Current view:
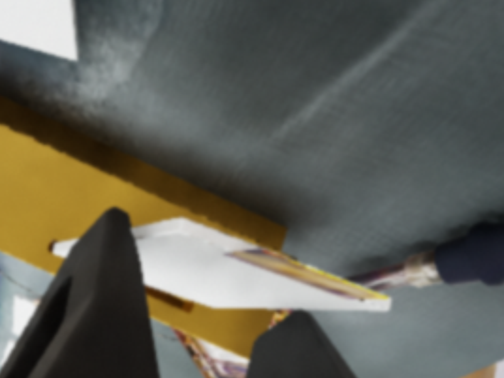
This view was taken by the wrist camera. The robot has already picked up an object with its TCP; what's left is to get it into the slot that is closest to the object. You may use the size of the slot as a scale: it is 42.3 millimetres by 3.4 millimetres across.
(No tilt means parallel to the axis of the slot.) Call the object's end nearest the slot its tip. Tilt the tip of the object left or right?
Right

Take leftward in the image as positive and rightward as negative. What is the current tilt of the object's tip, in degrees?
19°

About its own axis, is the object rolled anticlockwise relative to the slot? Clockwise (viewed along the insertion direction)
yes

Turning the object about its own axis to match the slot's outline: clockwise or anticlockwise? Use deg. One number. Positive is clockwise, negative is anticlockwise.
+7

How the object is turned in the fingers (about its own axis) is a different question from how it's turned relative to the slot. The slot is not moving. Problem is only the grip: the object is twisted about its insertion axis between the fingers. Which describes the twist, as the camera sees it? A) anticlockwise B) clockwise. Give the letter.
A

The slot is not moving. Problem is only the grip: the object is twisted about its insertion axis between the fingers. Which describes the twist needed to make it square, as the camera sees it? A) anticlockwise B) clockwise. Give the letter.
B

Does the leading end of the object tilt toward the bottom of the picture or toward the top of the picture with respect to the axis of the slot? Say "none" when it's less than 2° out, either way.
none

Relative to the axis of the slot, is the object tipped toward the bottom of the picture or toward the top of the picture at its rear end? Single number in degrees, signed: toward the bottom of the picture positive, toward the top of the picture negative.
0
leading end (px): (137, 276)
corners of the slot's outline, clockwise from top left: (52, 238), (195, 302), (190, 313), (46, 250)
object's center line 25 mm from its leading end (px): (191, 275)

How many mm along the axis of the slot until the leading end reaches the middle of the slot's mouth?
Can't tell exactly from nearly end-on: about 20 to 42 mm. A look from the side would help.
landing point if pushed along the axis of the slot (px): (122, 277)
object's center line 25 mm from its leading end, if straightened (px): (151, 276)
